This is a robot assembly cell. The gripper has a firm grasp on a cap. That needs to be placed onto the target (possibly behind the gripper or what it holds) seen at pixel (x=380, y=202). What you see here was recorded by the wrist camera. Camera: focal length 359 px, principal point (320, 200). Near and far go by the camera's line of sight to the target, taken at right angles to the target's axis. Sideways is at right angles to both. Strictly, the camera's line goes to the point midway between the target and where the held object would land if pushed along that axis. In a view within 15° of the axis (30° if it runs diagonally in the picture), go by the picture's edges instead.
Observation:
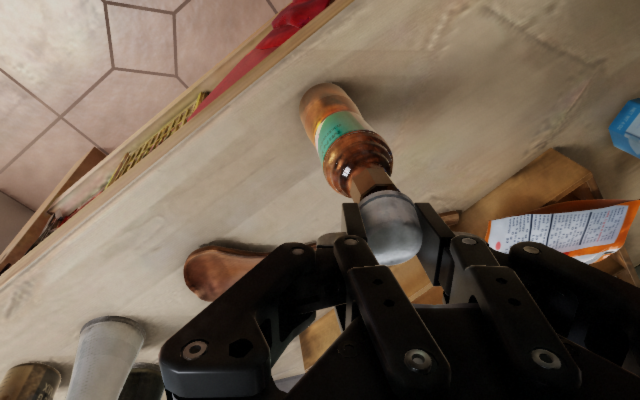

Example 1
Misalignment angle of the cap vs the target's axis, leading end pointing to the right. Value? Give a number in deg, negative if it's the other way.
10
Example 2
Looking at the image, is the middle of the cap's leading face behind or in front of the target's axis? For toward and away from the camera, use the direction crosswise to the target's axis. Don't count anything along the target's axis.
In front
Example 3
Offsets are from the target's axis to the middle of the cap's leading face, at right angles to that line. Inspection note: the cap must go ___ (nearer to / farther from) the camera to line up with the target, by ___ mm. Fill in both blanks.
Farther from, 4.6 mm
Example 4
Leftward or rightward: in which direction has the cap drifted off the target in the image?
Leftward
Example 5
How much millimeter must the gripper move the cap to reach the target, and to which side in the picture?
1.5 mm to the right
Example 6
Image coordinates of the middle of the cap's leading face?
(384, 215)
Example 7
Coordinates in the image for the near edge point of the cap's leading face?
(371, 193)
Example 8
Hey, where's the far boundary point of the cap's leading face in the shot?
(395, 235)
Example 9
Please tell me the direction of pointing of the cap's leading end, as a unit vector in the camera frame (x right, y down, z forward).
[-0.01, -0.59, 0.81]
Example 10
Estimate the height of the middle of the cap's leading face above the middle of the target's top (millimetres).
15.4 mm
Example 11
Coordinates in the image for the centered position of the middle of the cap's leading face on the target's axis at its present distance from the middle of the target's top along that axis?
(390, 220)
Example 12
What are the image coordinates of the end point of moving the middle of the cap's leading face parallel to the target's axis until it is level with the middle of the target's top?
(374, 198)
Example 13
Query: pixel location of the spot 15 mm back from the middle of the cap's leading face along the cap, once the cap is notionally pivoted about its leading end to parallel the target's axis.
(395, 235)
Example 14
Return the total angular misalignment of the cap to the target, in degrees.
10°
